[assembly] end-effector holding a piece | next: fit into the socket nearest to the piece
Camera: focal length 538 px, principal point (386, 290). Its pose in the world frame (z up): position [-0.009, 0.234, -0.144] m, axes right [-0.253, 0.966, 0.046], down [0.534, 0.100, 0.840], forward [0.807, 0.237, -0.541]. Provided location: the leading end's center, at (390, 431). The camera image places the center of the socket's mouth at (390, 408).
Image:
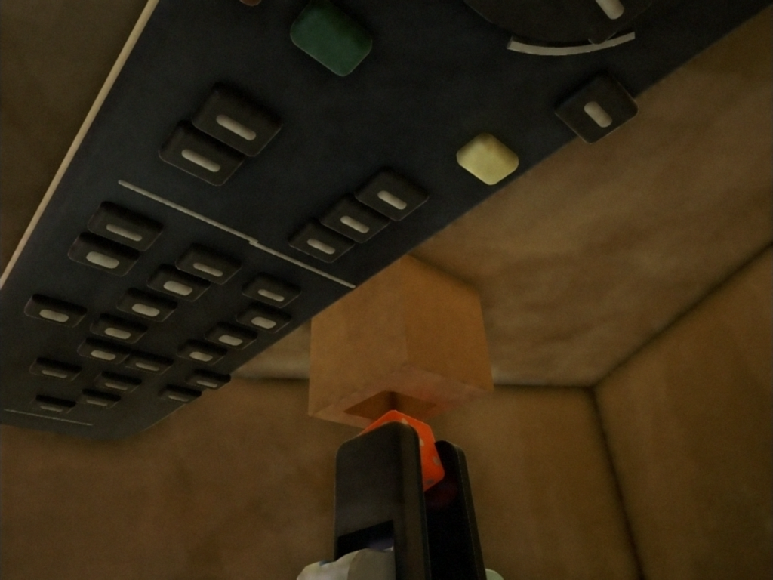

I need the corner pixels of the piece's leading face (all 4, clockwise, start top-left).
(348, 439), (391, 406), (431, 423), (389, 454)
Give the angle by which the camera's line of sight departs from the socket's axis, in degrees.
69.6°
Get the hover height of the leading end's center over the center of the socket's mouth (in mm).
4.1 mm
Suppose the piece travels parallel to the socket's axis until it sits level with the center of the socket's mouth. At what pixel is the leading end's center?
(389, 415)
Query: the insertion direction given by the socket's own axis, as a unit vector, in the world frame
[0.00, 0.00, -1.00]
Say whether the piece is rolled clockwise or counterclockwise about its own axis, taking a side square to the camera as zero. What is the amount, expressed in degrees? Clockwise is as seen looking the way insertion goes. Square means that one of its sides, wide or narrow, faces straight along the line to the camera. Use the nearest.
counterclockwise, 34.8°
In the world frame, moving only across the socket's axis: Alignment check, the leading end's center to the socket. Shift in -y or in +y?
-y
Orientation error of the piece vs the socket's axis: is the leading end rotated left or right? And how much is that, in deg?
left, 10.9°
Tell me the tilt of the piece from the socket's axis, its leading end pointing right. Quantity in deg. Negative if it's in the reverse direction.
-10.9
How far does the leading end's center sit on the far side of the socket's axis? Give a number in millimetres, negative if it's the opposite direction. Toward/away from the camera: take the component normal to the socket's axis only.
5.2
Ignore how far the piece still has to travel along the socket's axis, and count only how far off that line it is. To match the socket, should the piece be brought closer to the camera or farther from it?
Closer
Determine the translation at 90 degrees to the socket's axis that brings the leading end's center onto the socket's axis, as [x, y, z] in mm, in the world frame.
[-5.1, -1.2, 0.0]
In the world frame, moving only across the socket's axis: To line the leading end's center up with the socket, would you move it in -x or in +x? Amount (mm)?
-x, 5.1 mm
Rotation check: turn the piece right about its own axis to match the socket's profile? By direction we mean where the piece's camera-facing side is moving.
no
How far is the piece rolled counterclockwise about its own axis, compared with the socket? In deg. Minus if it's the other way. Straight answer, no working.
-8.4
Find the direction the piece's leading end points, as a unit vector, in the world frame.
[0.28, -0.12, -0.95]
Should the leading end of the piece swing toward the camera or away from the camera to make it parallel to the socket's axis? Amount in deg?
toward, 14.1°
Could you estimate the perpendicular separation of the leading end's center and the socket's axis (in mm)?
5.3 mm
